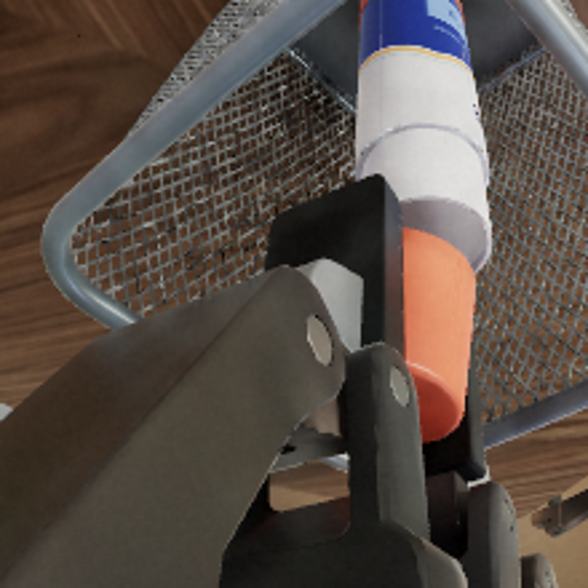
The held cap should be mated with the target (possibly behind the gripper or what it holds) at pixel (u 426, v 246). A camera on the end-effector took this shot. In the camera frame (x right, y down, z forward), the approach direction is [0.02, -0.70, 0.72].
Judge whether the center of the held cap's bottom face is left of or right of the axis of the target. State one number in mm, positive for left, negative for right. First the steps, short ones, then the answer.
Leading end at [398, 279], target at [426, 246]
Gap along the axis ≈ 5.0 mm
Pushed straight on, it lands at [397, 258]
Its miss has a component of 29.3 px left
Scale that way ≈ 5.71 px/mm
Offset = 29.3 / 5.71 = 5.1 mm
Answer: 5.1
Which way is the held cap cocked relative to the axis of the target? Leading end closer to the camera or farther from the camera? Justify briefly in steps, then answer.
Leading end at [398, 279]
10 mm back along its center line: [390, 325]
If it were straight, that would be at [398, 323]
The difference has a component of 2.9 px farther from the camera
At about 3.98 px/mm, that's 2.9 / 3.98 = 0.7 mm
Its tail end leans asin(0.7 / 10) = 4° that way, so its leading end points closer to the camera
Answer: closer
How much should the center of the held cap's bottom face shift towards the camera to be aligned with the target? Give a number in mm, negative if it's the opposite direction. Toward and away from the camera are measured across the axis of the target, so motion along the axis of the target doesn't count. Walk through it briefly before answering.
Leading end at [398, 279], target at [426, 246]
Gap along the axis ≈ 5.0 mm
Pushed straight on, it lands at [397, 258]
Its miss has a component of 10.8 px farther from the camera
Scale that way ≈ 4.1 px/mm
Offset = 10.8 / 4.1 = 2.6 mm
Answer: 2.6
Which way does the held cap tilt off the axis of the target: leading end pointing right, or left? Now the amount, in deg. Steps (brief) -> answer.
Leading end at [398, 279]
10 mm back along its center line: [390, 325]
If it were straight, that would be at [398, 323]
The difference has a component of 8.3 px left
At about 6.11 px/mm, that's 8.3 / 6.11 = 1.4 mm
Its tail end leans asin(1.4 / 10) = 8° that way, so its leading end points right
Answer: 8° right
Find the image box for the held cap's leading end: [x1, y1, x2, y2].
[322, 225, 475, 325]
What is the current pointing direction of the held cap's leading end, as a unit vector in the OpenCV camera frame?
[0.15, -0.75, 0.65]
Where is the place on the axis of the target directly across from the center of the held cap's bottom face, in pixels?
[427, 267]
